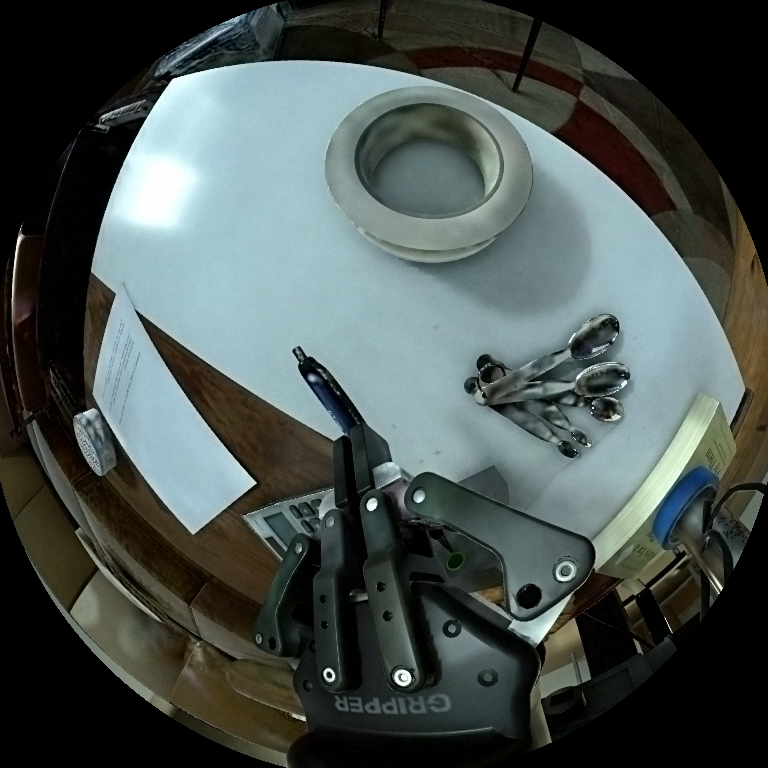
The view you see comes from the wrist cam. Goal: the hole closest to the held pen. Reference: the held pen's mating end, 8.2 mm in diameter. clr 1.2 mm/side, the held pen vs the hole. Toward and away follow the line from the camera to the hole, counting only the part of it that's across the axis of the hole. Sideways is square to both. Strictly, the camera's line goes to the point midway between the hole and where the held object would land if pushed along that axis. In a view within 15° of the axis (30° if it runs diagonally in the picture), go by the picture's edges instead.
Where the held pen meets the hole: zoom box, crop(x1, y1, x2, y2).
crop(420, 510, 520, 610)
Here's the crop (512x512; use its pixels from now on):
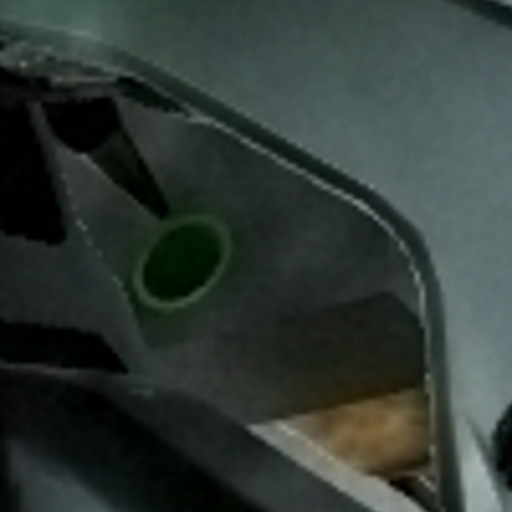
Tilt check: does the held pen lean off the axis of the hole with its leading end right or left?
Left
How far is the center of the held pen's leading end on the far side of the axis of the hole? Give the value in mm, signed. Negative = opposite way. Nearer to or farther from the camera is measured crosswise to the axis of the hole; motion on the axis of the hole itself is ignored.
7.5
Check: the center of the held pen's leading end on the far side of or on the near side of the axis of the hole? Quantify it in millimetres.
7.5 mm to the far side
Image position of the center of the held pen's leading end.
[165, 215]
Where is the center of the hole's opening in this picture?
[182, 261]
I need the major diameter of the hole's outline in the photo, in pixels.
94
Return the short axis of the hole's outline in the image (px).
62
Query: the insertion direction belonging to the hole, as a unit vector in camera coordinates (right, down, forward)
[0.64, 0.75, 0.13]
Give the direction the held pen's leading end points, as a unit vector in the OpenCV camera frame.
[0.58, 0.81, 0.05]
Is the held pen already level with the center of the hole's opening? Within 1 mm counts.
Yes
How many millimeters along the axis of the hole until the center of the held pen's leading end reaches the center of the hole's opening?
0.1 mm
